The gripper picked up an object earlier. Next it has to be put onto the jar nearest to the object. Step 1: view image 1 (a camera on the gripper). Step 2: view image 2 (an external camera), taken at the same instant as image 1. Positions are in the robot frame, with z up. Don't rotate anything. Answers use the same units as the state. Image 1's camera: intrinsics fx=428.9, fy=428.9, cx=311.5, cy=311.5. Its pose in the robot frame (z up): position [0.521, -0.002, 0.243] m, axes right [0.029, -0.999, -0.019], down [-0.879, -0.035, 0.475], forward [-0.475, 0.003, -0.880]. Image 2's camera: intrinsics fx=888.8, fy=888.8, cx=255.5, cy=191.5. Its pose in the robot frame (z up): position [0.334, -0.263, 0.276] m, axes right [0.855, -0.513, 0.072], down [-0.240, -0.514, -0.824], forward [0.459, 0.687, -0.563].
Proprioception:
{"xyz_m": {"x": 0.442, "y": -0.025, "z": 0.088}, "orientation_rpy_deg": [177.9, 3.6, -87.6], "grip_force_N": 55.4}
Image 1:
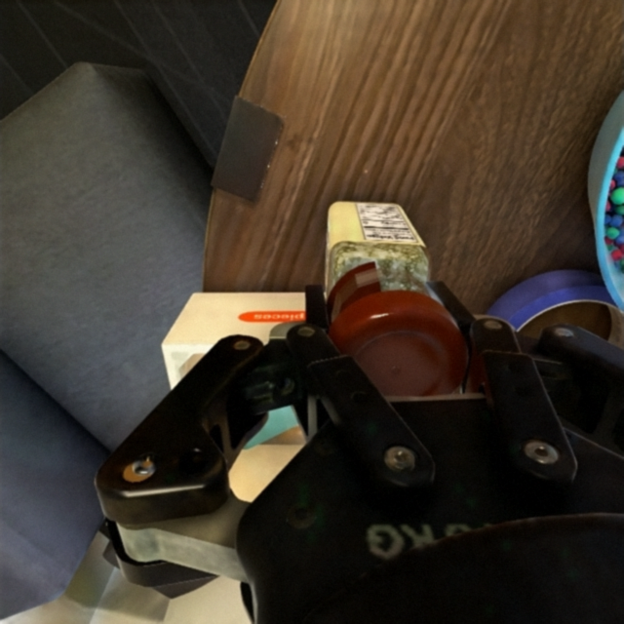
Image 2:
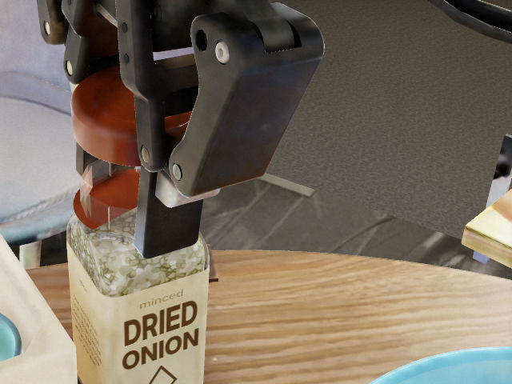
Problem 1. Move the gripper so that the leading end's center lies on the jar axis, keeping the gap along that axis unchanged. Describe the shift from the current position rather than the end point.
{"x": -0.002, "y": -0.001, "z": 0.000}
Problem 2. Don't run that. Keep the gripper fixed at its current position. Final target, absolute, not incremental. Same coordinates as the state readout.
{"x": 0.442, "y": -0.025, "z": 0.088}
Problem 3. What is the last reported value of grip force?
55.4 N
